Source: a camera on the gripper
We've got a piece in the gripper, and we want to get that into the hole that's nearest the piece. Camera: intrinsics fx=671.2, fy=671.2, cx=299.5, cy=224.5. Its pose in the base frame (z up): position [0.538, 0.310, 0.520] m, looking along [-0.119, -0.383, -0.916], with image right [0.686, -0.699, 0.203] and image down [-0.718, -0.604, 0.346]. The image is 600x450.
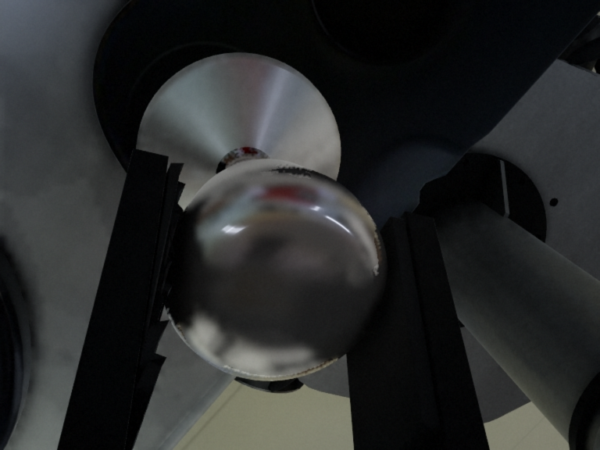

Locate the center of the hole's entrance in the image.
[209, 127]
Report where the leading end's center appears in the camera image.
[239, 153]
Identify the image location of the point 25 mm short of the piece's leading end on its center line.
[248, 184]
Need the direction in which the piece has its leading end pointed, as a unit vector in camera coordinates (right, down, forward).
[-0.18, -0.41, 0.89]
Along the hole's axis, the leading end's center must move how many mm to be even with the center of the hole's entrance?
Hard to tell when looking along the axis: roughly 68 to 96 mm. A side view would settle it.
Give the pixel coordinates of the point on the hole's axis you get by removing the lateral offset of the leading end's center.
[230, 184]
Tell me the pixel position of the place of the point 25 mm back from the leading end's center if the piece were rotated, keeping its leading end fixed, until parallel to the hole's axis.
[251, 178]
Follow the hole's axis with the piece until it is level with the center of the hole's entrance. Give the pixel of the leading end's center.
[215, 104]
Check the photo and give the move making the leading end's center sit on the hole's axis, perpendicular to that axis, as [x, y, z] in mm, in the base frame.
[-8.5, -4.2, 0.0]
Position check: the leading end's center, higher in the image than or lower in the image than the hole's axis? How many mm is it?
9.0 mm higher
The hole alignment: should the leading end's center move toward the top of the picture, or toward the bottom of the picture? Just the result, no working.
Down
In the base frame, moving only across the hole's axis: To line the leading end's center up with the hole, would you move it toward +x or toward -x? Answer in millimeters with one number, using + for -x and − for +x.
8.5
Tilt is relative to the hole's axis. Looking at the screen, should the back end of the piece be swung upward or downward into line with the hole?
upward
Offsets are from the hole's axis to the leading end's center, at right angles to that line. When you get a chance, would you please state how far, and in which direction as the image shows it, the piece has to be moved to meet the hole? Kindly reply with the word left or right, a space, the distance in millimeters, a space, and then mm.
left 2.9 mm
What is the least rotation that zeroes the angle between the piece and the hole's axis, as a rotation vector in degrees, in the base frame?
[-2, 4, 0]
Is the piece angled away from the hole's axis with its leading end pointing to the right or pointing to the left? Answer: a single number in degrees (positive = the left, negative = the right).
-2
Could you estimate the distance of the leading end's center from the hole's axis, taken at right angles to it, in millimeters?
9.5
